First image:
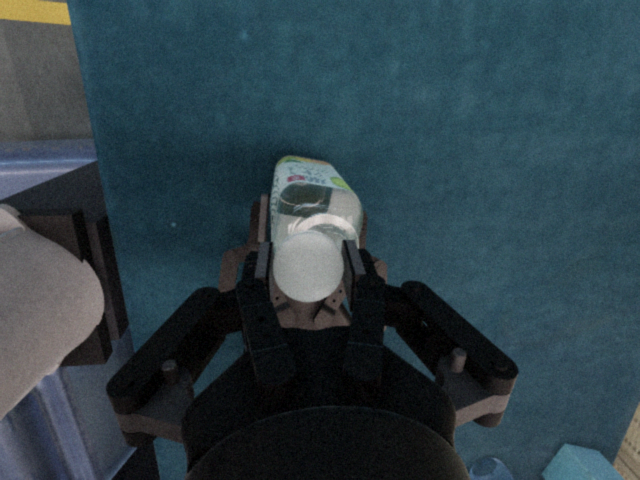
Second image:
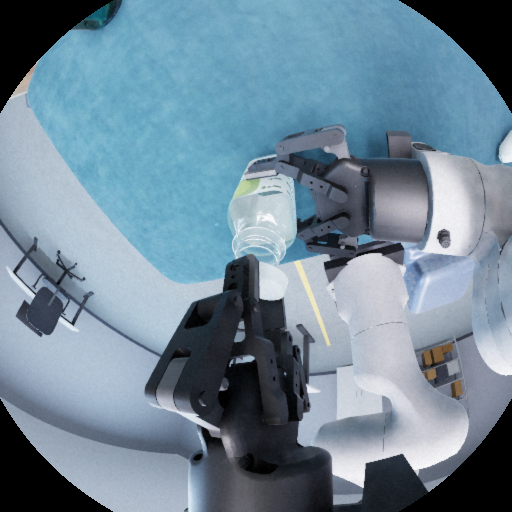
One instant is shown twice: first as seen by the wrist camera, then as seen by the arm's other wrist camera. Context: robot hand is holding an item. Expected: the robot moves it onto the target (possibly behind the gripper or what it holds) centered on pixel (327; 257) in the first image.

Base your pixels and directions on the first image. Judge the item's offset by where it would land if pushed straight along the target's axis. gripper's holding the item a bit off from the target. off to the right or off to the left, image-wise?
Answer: to the left

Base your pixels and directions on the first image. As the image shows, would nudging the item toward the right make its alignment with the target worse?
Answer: No

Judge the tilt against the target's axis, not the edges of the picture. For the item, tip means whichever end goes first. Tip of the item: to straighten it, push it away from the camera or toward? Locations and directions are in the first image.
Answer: Toward
